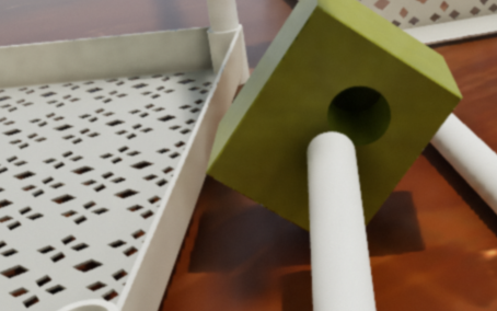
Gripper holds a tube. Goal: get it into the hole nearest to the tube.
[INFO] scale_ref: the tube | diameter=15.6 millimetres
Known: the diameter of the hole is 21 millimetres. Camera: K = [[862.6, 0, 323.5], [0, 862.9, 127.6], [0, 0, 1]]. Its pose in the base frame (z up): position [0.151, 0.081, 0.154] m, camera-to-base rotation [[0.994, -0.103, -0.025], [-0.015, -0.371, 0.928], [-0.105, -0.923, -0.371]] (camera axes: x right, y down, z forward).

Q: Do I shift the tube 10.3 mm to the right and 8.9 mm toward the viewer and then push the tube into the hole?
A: No. Tilt the tube's tail end 9° toward the viewer, pivoting on its leading end. Then make that move, and guide it straight in.
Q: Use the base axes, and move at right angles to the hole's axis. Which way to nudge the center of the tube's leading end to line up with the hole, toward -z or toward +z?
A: +z
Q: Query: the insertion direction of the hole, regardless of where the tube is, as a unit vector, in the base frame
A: [0.00, 1.00, 0.00]
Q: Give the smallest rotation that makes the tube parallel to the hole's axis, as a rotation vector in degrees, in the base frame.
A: [-9, 0, 0]
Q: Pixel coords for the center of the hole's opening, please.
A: (359, 116)
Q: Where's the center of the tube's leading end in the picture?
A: (331, 152)
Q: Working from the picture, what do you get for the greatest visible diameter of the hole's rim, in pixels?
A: 64
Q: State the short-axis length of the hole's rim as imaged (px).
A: 59
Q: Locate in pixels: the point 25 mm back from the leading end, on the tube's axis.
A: (334, 196)
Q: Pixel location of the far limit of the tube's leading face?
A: (333, 172)
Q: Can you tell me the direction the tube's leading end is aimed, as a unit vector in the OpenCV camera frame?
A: [-0.04, -0.50, 0.86]
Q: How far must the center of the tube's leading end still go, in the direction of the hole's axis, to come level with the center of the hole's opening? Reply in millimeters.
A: 6.7 mm
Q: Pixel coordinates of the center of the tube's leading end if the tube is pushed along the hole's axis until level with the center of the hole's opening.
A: (330, 144)
